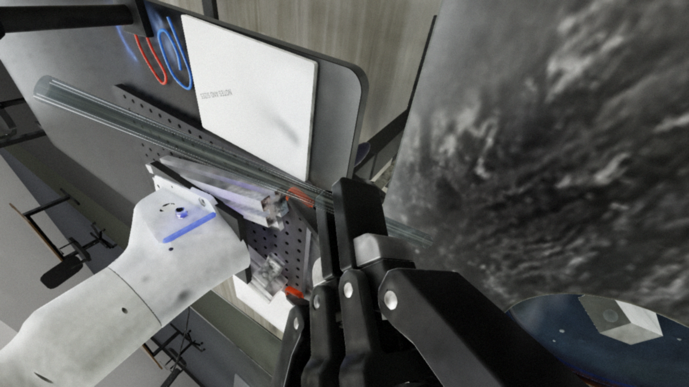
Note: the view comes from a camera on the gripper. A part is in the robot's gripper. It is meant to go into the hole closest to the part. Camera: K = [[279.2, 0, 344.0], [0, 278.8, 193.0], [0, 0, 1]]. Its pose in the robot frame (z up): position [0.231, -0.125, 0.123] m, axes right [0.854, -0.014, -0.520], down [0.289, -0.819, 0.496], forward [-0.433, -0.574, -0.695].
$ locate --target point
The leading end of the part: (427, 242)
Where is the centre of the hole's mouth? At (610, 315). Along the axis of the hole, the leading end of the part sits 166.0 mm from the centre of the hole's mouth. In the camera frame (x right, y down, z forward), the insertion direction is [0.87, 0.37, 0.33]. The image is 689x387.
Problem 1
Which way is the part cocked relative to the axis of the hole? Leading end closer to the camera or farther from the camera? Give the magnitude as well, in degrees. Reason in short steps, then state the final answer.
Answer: If it were straight, the part would be seen about 52° from end-on
It's seen about 45° from end-on
Its tail end leans 52 - 45 = 7° closer to the camera, so its leading end points farther from the camera
Final answer: Farther, 7°
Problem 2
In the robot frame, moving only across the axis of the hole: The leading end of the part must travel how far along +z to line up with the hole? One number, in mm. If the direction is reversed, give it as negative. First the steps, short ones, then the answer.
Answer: Move down in the image ≈ -0.8 mm, along [-0.04, -0.73, 0.69]
Move farther from the camera ≈ -0.2 mm, along [-0.70, -0.47, -0.53]
z: -0.8 × 0.69 + -0.2 × -0.53 = -0.4 mm
Final answer: -0.4
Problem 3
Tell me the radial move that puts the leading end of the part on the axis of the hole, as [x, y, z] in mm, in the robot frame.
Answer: [0.2, 0.7, -0.4]
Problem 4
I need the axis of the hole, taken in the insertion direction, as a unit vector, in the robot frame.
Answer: [0.71, -0.50, -0.49]
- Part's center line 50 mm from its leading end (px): (347, 209)
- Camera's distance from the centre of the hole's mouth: 28.4 cm
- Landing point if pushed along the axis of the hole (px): (609, 316)
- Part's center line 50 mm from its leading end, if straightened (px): (342, 207)
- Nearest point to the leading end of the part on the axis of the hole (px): (428, 240)
